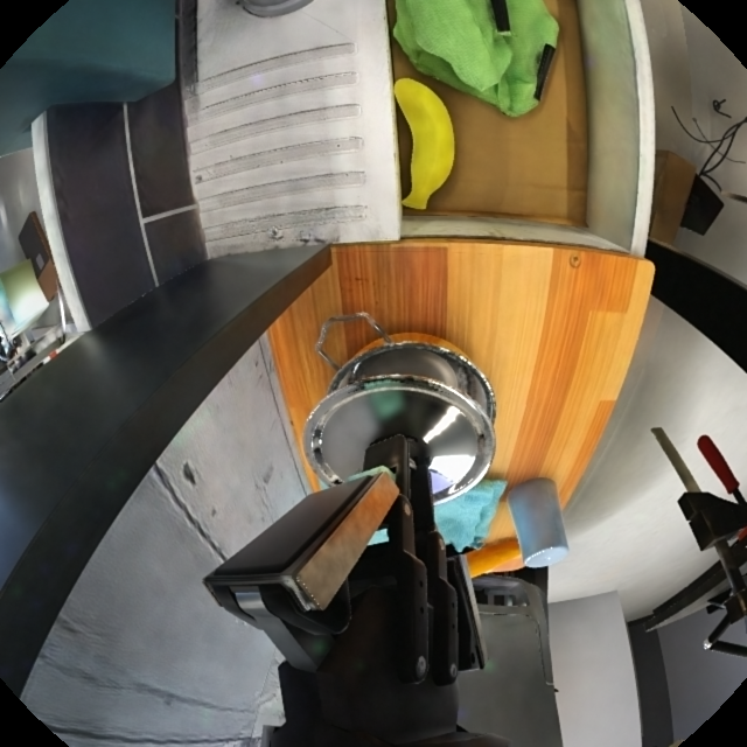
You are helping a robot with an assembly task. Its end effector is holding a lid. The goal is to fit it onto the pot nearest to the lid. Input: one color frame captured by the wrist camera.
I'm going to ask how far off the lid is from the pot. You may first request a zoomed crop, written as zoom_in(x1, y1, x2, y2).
zoom_in(260, 260, 560, 560)
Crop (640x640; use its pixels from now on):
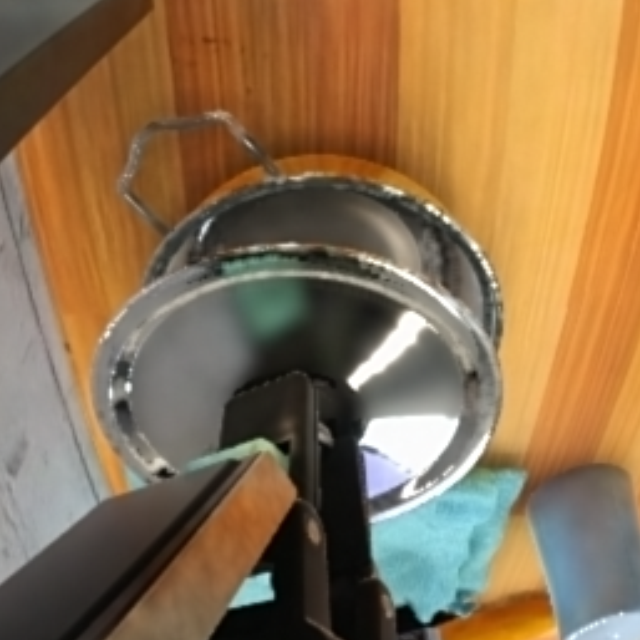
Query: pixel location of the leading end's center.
(295, 410)
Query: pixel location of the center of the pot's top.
(319, 340)
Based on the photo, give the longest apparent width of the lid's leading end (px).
351 px
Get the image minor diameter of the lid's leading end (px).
242 px
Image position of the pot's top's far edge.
(311, 458)
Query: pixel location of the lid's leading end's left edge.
(122, 400)
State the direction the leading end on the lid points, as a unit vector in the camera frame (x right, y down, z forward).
[0.09, -0.55, 0.83]
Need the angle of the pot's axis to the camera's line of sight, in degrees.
41°
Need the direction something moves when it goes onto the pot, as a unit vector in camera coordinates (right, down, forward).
[0.11, -0.55, 0.83]
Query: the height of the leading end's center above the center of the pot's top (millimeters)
25.6 mm
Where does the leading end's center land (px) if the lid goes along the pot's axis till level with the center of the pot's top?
(300, 340)
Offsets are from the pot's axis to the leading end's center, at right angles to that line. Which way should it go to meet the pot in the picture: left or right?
Right
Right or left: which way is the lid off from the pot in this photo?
It's off to the left.
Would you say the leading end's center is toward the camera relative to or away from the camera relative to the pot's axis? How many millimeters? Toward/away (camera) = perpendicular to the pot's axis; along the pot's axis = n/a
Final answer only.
away, 0.1 mm
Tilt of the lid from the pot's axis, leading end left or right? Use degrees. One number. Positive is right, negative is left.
-1
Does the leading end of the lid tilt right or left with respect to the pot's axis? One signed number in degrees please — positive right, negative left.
-1
